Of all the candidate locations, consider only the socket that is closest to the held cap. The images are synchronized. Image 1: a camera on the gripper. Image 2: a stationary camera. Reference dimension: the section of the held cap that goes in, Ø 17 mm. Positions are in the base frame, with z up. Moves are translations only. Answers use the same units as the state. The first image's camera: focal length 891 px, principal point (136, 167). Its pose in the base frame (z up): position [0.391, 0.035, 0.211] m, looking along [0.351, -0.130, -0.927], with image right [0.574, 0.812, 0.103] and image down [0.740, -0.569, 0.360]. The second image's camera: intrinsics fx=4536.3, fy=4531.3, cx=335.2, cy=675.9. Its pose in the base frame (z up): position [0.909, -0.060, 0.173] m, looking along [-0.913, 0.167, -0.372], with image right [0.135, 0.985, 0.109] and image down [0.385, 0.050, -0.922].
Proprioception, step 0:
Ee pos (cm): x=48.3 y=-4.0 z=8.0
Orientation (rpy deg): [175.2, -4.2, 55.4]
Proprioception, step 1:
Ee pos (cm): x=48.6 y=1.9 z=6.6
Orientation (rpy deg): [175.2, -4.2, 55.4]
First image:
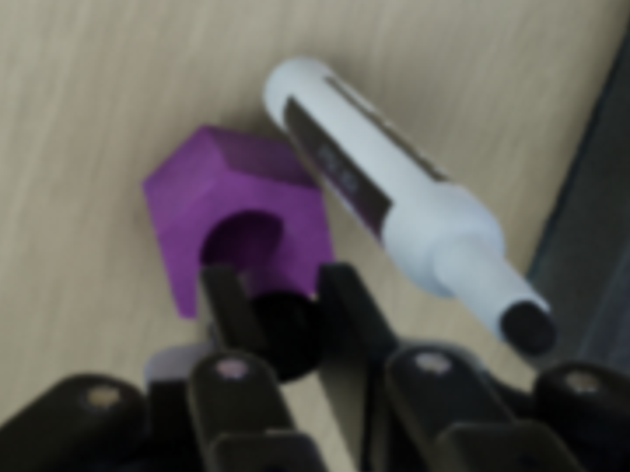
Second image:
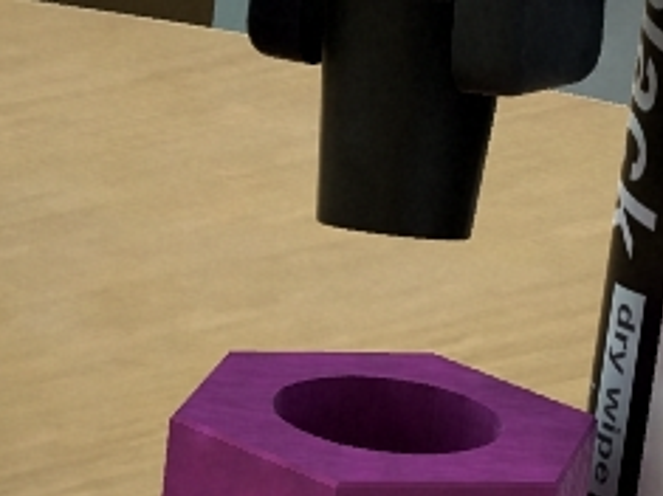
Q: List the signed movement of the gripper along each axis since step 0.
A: x=0.3 y=5.9 z=-1.4

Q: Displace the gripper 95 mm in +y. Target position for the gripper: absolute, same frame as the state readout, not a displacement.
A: x=48.6 y=11.4 z=6.6
